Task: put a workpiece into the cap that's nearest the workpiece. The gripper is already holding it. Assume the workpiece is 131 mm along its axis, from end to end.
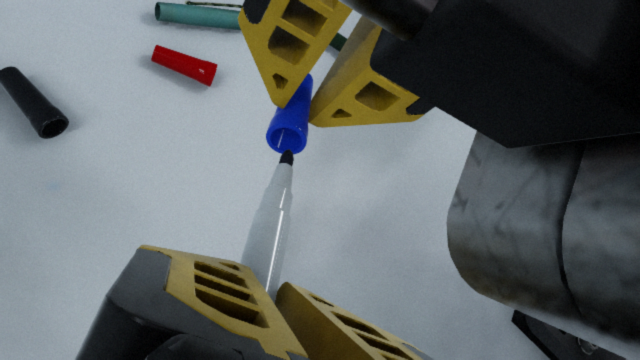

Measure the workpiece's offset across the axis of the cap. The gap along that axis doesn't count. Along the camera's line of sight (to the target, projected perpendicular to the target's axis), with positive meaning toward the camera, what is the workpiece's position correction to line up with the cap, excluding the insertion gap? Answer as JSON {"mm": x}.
{"mm": 3.7}
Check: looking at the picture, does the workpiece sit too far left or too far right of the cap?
Too far right
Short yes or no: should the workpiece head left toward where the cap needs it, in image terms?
Yes
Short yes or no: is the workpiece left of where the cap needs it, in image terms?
No
